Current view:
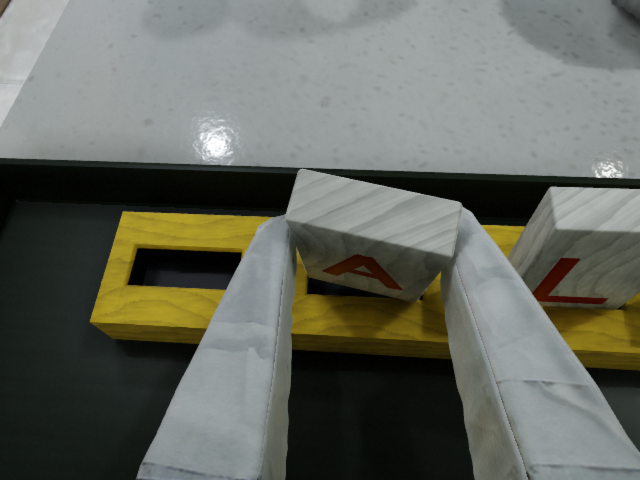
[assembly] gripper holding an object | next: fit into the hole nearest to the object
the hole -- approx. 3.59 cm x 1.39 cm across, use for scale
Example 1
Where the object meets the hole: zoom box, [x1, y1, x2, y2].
[220, 110, 530, 420]
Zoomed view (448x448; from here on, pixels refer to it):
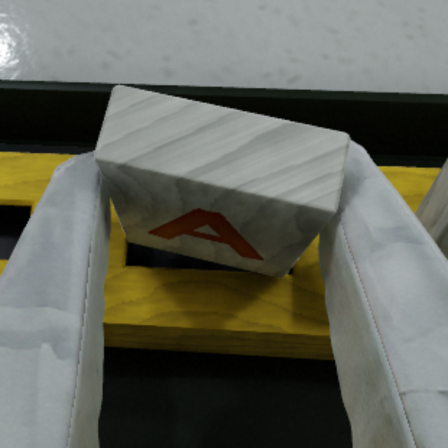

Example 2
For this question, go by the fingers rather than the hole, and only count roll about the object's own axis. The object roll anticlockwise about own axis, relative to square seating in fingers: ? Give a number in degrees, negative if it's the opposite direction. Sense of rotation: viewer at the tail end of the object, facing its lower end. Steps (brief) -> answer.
Across its lower end, its midline runs from [132, 214] to [290, 251]
Square in the fingers, that would run from [129, 233] to [291, 232]
So it's rolled about 14° clockwise
So: -14

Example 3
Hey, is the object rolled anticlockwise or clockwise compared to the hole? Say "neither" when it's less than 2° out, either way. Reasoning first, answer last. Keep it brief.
Across its lower end, its midline runs from [132, 214] to [290, 251]
Matched to the hole, that would run from [129, 228] to [291, 237]
So it's rolled about 10° clockwise
So: Clockwise

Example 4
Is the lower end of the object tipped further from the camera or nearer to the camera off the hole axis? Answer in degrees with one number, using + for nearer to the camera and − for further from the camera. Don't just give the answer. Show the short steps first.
If it were straight, the object would be seen about 25° from end-on
It's seen about 12° from end-on
Its tail end leans 25 - 12 = 13° nearer to the camera, so its lower end points further from the camera
So: -13

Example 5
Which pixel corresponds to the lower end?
[210, 233]

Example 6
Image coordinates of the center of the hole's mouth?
[209, 239]

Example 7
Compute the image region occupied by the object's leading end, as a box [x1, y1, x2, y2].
[125, 188, 295, 279]

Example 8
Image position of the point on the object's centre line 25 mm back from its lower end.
[214, 203]

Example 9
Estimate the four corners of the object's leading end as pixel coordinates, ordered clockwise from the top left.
[139, 188], [295, 224], [284, 279], [125, 241]

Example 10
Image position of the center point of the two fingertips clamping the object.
[212, 180]

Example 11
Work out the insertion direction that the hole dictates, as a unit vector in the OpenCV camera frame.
[0.06, 0.47, 0.88]

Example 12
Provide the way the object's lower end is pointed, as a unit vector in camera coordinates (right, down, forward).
[0.06, 0.27, 0.96]

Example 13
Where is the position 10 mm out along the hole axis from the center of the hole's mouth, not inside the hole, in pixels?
[210, 219]

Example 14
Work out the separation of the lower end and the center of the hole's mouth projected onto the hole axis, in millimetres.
4.1

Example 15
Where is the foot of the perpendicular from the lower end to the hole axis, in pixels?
[210, 231]

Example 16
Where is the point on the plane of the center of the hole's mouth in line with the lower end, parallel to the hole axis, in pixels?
[209, 241]
